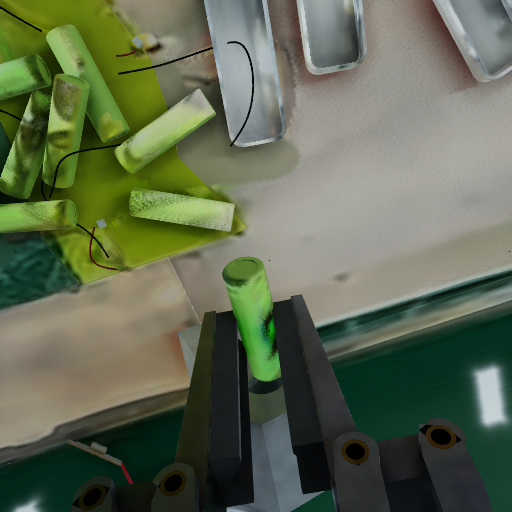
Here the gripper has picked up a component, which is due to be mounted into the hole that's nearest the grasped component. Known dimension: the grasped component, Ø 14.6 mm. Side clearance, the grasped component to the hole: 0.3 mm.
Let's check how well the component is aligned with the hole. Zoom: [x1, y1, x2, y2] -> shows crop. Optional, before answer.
[180, 210, 420, 450]
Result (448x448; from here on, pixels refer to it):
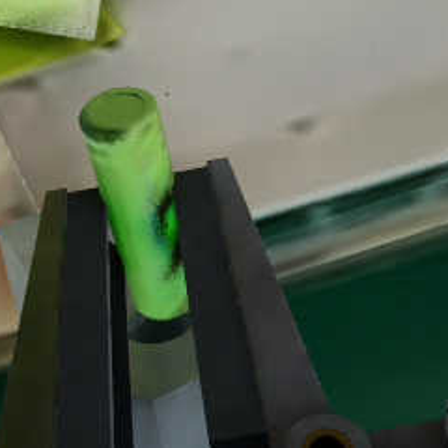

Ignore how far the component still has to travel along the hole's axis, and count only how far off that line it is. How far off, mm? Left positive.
-3 mm

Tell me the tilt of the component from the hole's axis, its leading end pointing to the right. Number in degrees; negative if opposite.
2.4

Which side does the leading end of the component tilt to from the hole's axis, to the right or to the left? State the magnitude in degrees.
2.4° right

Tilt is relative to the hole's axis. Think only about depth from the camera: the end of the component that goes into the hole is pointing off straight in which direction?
Away from the camera

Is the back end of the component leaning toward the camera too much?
Yes

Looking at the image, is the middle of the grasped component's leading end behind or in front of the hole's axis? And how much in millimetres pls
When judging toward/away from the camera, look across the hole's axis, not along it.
4 mm behind
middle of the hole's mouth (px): (158, 323)
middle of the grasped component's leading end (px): (165, 294)
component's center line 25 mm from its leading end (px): (144, 213)
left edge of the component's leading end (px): (132, 302)
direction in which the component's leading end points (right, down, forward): [0.19, 0.79, 0.58]
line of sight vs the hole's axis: 59.0°
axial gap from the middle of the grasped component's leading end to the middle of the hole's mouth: 4 mm
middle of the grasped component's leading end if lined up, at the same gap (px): (155, 306)
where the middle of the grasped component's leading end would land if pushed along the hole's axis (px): (169, 310)
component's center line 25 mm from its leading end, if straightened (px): (144, 189)
